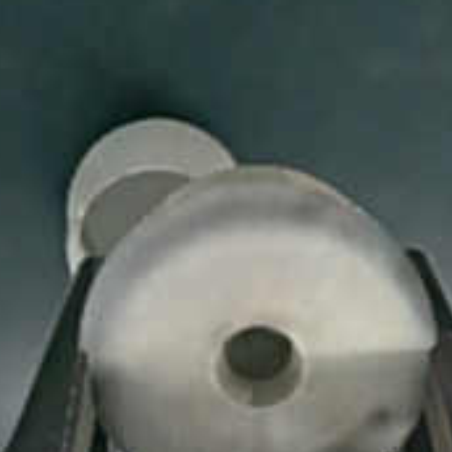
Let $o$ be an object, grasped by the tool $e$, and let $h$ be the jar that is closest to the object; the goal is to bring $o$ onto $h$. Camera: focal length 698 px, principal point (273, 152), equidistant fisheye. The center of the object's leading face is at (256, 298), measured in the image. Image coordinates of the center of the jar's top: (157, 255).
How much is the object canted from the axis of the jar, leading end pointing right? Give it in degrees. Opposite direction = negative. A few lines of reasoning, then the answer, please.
Leading end at (256, 298)
30 mm back along its center line: (258, 352)
If it were straight, that would be at (284, 354)
The difference has a component of 26.2 px left
At about 6.85 px/mm, that's 26.2 / 6.85 = 3.8 mm
Its tail end leans asin(3.8 / 30) = 7° that way, so its leading end points right
Answer: +7

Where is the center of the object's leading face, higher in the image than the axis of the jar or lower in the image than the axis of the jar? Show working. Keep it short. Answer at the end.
Leading end at (256, 298), jar at (157, 255)
Gap along the axis ≈ 51.1 mm
Pushed straight on, it lands at (229, 244)
Its miss has a component of 9.2 px up in the image
Scale that way ≈ 3.81 px/mm
Offset = 9.2 / 3.81 = 2.4 mm
Answer: Higher
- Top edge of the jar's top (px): (155, 164)
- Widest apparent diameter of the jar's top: 181 px
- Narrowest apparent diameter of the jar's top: 174 px
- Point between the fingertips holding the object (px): (255, 276)
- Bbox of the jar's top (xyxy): [67, 164, 248, 341]
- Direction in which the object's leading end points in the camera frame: [-0.03, -0.06, 1.00]
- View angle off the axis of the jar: 12°
